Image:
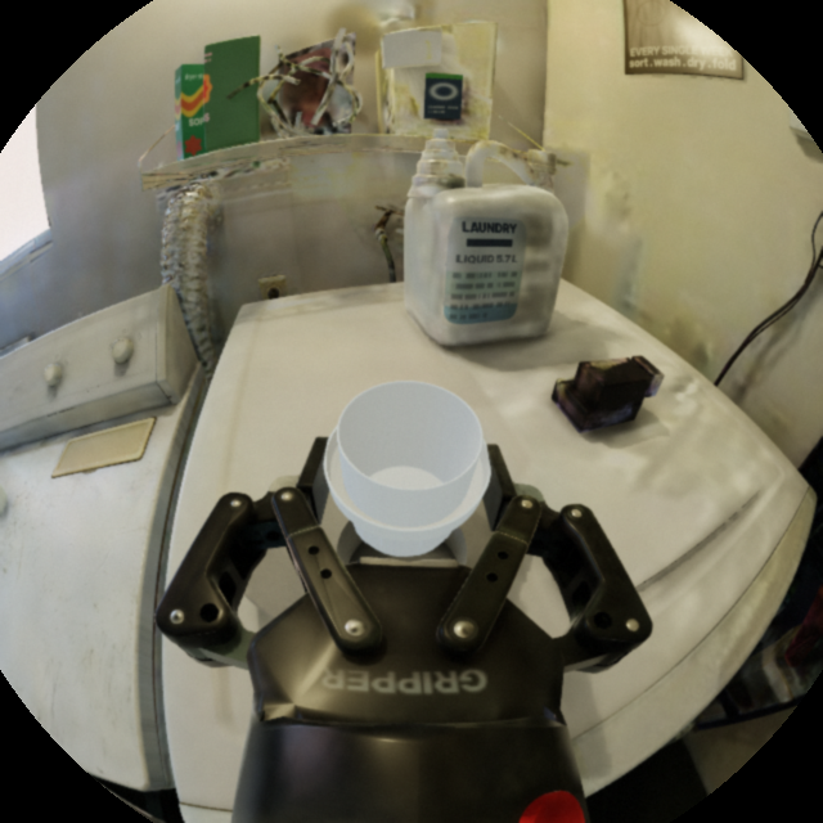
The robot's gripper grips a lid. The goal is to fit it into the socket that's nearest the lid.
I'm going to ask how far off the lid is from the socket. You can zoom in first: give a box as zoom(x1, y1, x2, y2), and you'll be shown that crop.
zoom(270, 350, 570, 650)
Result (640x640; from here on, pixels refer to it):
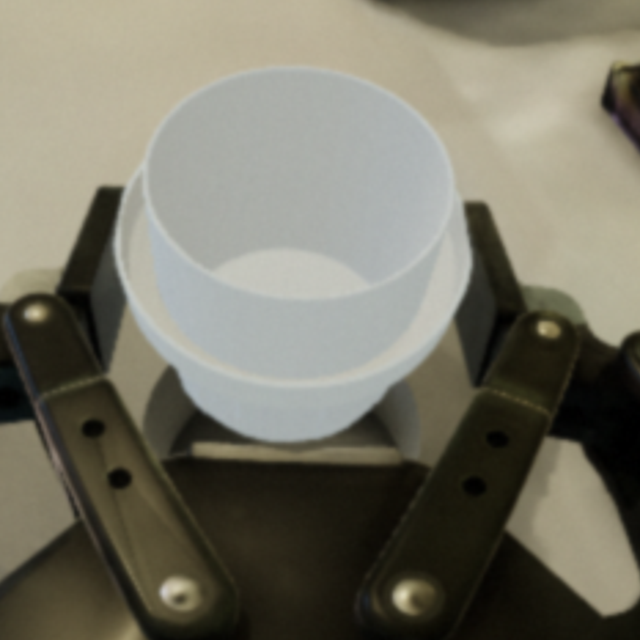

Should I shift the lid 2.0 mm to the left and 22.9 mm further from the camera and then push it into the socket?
No. That move goes the wrong way. Tilt the lid's back end 3° to the left and 5° further from the camera, pivoting on its leading end. Move the lid 2.0 mm to the left and 22.9 mm nearer to the camera. Then slide it straight in.
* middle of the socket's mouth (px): (280,426)
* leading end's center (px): (284,338)
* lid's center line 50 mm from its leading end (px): (295,216)
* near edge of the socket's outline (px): (286,558)
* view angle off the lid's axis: 29°
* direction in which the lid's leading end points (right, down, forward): [-0.06, 0.71, 0.70]
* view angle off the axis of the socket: 27°
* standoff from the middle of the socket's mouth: 4.8 mm
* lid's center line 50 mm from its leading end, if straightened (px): (280,200)
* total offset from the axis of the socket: 22.9 mm
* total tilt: 6°
